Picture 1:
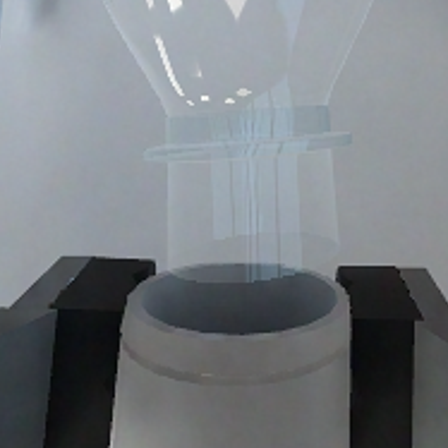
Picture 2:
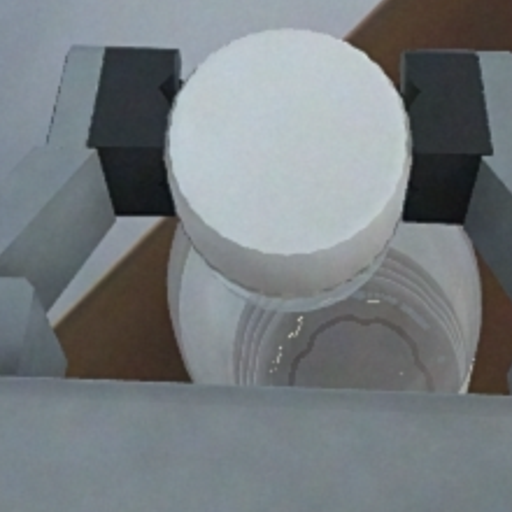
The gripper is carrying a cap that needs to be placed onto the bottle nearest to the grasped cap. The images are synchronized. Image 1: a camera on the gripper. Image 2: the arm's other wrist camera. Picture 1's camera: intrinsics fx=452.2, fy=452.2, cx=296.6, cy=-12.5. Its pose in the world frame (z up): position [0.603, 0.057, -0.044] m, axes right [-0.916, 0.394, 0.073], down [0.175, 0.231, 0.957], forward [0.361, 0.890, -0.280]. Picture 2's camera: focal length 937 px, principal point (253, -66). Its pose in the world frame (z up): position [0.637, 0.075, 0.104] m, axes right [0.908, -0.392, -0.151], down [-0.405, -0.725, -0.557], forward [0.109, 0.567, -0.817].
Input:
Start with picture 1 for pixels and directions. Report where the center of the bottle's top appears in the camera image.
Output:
(251, 153)
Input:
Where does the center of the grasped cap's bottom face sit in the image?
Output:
(241, 292)
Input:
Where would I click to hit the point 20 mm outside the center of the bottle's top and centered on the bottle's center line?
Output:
(256, 294)
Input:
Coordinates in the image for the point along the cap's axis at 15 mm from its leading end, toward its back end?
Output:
(233, 422)
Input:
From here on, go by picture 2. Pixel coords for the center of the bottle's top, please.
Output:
(290, 197)
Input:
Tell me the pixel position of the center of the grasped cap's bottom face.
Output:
(289, 183)
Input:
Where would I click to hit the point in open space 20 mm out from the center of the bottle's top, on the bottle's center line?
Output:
(273, 150)
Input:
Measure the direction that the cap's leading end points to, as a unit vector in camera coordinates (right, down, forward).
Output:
[0.05, 0.56, 0.83]
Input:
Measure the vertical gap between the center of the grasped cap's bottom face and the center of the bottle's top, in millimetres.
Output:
18 mm
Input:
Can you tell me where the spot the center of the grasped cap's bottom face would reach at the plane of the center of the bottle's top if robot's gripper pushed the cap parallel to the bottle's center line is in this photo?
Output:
(303, 223)
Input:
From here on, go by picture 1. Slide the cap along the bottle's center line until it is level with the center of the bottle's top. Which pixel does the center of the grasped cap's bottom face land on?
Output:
(236, 156)
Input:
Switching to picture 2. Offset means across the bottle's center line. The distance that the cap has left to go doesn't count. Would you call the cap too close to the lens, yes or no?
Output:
Yes
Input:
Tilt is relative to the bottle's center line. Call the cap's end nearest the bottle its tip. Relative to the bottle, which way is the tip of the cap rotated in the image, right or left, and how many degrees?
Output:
Left, 6 degrees
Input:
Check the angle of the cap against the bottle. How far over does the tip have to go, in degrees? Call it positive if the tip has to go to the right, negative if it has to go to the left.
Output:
+6°
